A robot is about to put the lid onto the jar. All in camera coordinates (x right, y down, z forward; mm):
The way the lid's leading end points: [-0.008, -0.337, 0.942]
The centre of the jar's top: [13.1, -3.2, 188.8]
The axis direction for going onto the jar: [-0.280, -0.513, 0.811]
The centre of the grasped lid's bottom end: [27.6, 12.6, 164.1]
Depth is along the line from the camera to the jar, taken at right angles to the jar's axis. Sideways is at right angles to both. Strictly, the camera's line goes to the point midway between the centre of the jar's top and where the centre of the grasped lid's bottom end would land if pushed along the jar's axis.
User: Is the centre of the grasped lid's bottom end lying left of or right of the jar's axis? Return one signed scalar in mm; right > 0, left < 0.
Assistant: 4.8

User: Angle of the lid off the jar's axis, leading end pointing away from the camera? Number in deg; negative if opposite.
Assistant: 19

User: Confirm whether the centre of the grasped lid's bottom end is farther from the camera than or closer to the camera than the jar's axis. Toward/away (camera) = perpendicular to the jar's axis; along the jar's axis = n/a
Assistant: Farther

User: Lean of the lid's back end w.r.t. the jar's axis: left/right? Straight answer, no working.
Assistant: Left
